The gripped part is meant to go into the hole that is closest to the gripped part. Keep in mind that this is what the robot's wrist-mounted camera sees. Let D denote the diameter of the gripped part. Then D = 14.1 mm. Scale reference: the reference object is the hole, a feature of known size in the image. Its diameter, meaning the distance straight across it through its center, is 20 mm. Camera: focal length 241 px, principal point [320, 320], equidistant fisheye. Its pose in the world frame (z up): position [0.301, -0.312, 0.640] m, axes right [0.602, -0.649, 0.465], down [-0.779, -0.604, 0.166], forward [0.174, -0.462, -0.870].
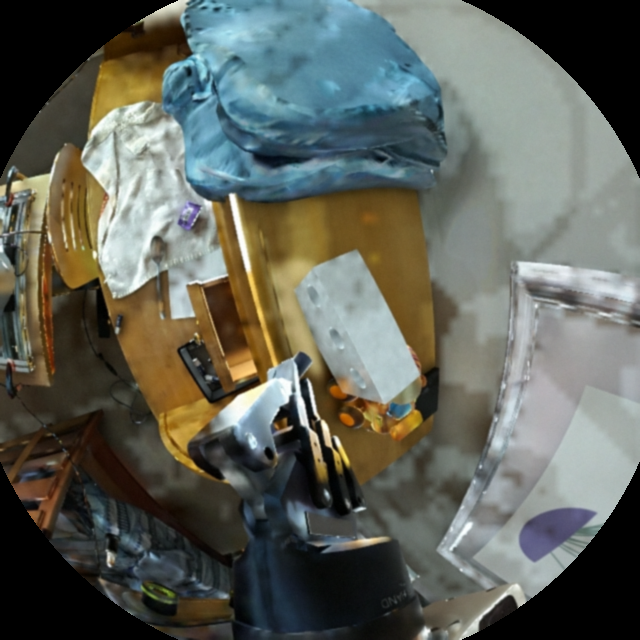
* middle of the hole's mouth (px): [336, 338]
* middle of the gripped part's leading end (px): [305, 356]
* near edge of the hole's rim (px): [340, 335]
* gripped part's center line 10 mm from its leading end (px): [298, 366]
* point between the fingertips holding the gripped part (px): [290, 377]
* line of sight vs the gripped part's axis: 71°
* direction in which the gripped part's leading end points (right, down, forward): [0.57, -0.68, 0.47]
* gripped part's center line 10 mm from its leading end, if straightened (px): [295, 363]
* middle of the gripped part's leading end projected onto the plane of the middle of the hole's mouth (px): [334, 339]
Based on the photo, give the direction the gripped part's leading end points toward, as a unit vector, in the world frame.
[0.95, -0.18, -0.26]
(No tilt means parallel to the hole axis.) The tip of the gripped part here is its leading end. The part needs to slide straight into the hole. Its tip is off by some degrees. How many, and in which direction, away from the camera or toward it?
7 degrees, away from the camera.
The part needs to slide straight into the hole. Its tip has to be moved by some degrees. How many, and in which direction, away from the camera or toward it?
7 degrees, toward the camera.
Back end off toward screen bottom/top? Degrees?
Toward screen bottom, 20°
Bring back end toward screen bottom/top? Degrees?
Toward screen top, 20°
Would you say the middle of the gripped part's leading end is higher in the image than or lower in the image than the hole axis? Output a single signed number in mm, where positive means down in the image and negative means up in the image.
0.4
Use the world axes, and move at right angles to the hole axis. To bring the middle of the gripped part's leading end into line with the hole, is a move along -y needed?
no
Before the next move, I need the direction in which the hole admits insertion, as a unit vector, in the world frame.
[0.90, -0.43, 0.00]
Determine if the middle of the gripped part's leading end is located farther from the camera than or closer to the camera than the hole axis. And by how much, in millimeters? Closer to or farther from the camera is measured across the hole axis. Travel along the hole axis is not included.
farther, 4.7 mm
